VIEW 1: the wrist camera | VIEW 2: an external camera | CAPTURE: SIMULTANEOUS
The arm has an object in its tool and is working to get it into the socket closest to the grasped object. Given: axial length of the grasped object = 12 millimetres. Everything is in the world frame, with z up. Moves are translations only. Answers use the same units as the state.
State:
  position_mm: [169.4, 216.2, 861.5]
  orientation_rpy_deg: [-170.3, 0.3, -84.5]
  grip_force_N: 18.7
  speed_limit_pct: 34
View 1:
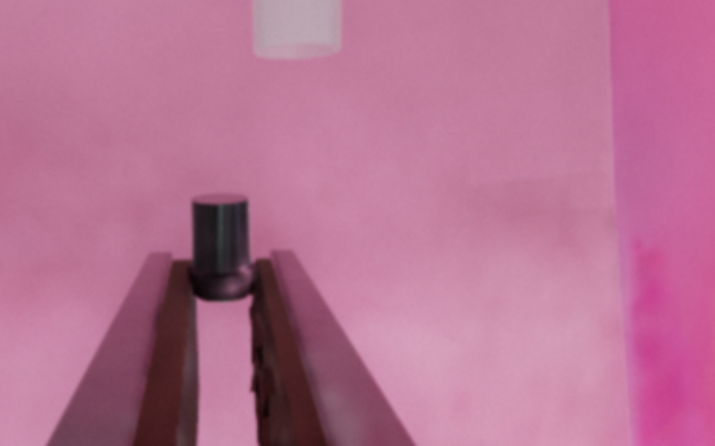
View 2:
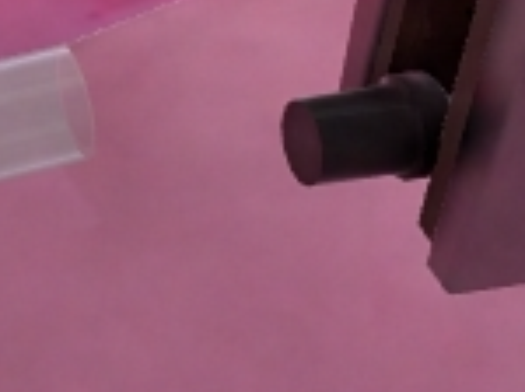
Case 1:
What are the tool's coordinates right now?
[169.4, 216.2, 861.5]
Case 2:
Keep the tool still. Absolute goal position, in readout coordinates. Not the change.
[169.4, 216.2, 861.5]
